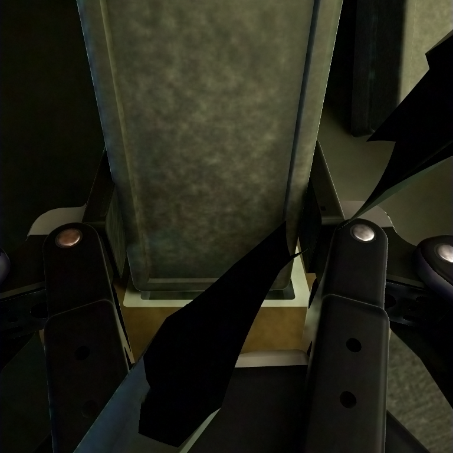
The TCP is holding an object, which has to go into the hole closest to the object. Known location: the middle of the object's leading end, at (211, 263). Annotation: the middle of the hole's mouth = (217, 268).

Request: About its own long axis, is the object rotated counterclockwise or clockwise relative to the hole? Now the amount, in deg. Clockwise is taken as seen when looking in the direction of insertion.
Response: 0.0°
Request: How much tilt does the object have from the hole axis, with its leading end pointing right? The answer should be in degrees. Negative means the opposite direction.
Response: +0.7
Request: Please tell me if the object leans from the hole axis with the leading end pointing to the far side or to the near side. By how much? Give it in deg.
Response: Near side, 0.1°
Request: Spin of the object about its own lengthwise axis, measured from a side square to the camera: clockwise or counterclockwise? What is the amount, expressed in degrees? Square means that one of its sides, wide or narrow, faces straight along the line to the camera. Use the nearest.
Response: Clockwise, 0.2°
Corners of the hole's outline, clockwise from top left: (150, 242), (283, 242), (295, 299), (139, 300)
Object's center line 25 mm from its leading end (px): (211, 209)
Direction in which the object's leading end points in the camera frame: [-0.02, 0.78, 0.63]
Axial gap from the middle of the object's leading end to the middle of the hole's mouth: 3.2 mm
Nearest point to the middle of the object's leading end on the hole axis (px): (218, 262)
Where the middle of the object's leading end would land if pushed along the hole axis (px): (211, 269)
